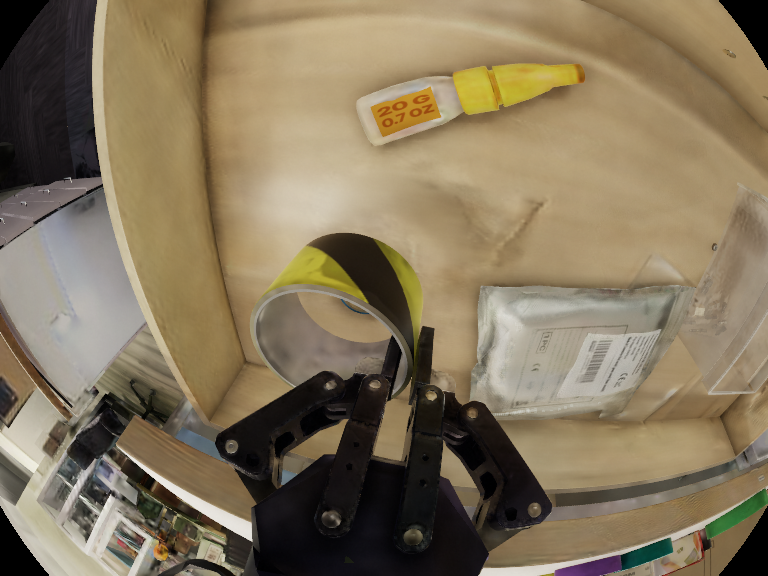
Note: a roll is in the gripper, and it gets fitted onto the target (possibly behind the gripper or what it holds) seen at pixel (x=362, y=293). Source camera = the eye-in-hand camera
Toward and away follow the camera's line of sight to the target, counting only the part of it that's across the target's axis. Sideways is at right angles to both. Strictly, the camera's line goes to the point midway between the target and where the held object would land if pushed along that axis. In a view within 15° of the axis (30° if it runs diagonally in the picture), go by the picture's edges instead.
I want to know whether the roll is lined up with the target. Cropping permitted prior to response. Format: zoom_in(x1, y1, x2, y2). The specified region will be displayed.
zoom_in(250, 170, 470, 390)
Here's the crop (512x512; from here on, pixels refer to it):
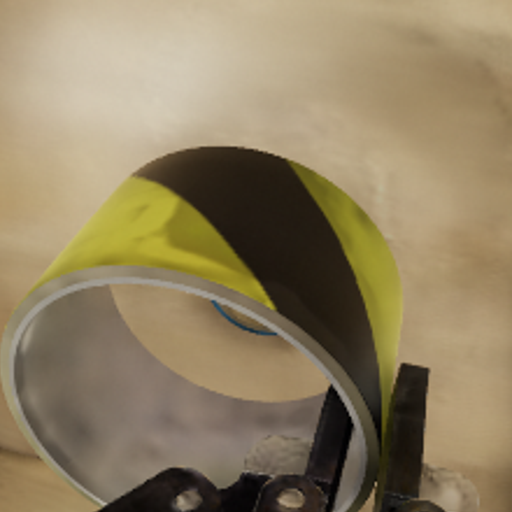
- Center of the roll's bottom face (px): (240, 294)
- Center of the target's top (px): (262, 288)
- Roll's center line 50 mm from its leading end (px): (180, 427)
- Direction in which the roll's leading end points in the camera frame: [0.18, -0.55, 0.81]
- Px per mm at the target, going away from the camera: 2.8
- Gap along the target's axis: 11 mm
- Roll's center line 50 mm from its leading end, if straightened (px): (181, 427)
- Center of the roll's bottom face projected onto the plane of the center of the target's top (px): (250, 272)
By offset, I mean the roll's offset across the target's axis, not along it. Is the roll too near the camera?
Yes
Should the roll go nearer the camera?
No
